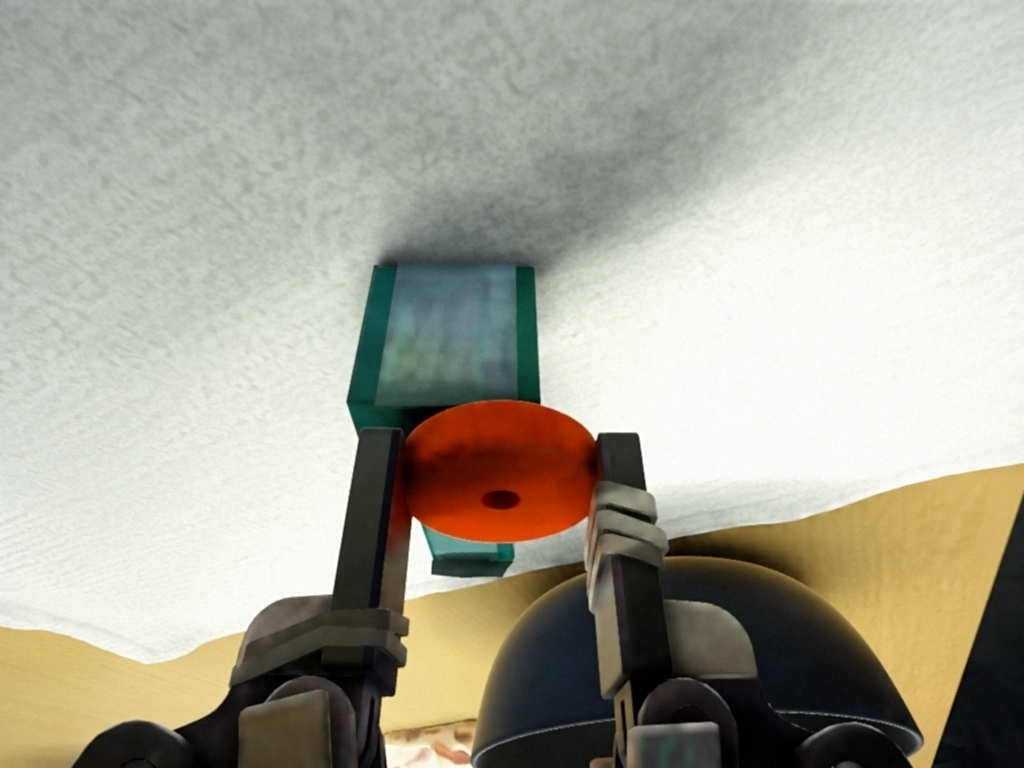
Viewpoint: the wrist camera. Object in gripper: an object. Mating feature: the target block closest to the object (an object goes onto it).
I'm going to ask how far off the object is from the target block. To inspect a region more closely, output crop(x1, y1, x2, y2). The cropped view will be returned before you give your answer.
crop(240, 170, 770, 700)
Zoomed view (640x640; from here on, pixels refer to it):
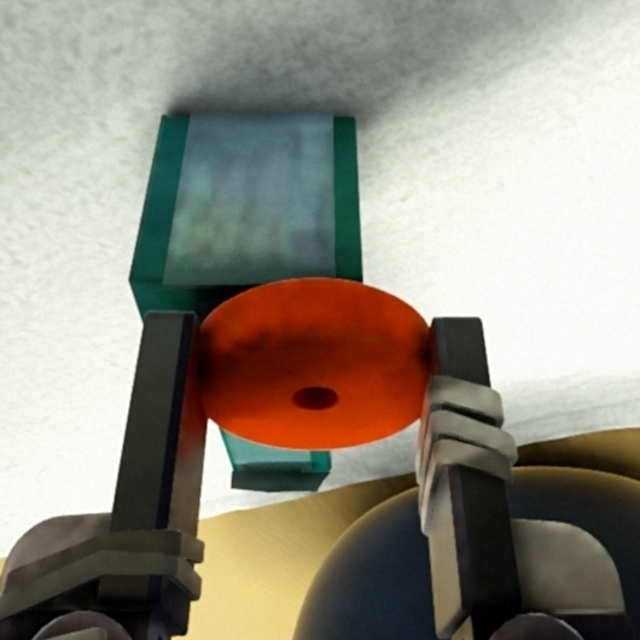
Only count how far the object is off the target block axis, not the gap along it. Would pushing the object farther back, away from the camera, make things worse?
No
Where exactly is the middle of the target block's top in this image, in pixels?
(252, 334)
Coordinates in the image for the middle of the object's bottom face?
(315, 345)
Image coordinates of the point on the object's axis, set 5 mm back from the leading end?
(315, 374)
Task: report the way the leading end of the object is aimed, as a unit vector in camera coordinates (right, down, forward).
[-0.02, -0.77, 0.64]
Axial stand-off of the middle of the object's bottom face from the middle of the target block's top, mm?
4.5 mm
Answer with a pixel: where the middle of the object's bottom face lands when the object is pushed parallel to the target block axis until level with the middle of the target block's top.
(315, 321)
